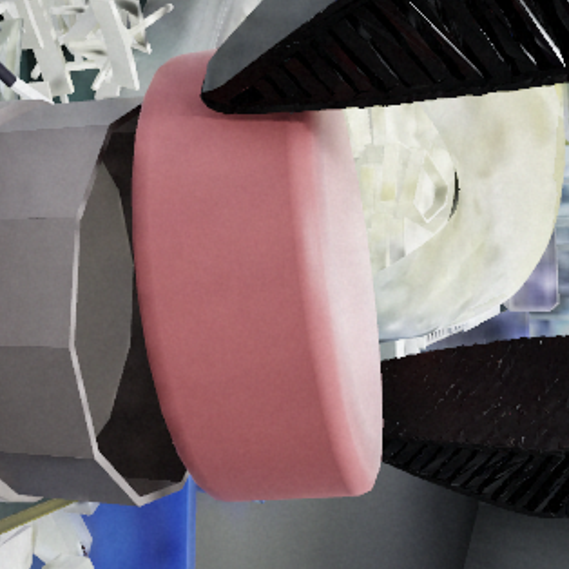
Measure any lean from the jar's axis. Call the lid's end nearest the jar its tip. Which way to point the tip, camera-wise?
Away from the camera.
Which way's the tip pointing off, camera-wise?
Toward the camera.
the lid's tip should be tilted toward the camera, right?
no
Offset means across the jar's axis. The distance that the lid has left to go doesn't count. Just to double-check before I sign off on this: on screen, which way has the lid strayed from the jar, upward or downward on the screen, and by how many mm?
Upward, 4.1 mm
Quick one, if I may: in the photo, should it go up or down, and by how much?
Down, 4.1 mm
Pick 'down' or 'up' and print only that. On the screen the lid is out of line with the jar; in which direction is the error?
up
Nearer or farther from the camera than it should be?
farther
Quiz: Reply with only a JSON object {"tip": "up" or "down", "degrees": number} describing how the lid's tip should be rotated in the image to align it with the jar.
{"tip": "up", "degrees": 6.5}
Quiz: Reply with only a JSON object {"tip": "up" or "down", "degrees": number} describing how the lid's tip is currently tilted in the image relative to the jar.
{"tip": "down", "degrees": 6.5}
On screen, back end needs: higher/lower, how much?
Lower, 6.5°
